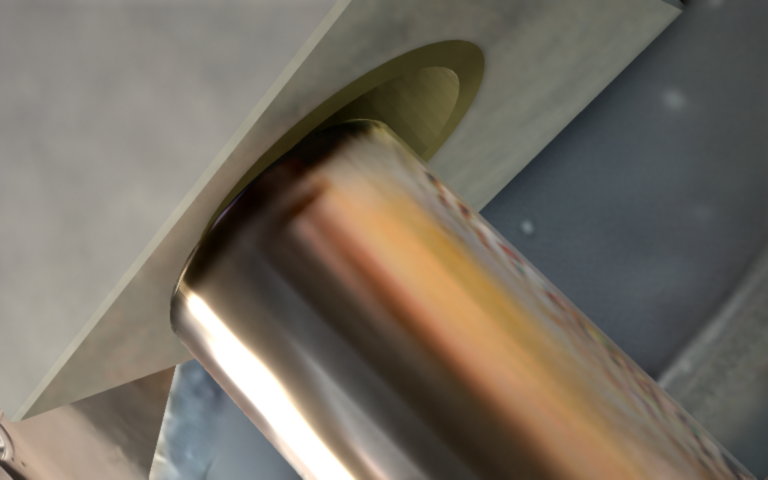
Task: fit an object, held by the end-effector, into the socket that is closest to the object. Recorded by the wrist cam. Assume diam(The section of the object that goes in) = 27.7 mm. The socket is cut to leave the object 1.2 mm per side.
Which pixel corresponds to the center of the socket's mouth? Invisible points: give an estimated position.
[345, 174]
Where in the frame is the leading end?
[280, 227]
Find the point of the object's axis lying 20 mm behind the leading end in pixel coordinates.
[433, 380]
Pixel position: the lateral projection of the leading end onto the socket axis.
[360, 193]
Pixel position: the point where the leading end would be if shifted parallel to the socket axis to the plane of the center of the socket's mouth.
[264, 206]
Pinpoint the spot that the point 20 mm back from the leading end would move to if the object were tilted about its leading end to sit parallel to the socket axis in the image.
[413, 398]
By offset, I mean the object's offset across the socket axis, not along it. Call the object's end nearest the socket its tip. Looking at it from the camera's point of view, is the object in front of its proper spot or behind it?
front
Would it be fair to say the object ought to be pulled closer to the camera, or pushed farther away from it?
pushed
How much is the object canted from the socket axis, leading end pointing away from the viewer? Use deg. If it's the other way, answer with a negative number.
0
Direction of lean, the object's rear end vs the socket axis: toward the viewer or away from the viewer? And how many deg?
0°
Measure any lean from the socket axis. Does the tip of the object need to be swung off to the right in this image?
Yes.
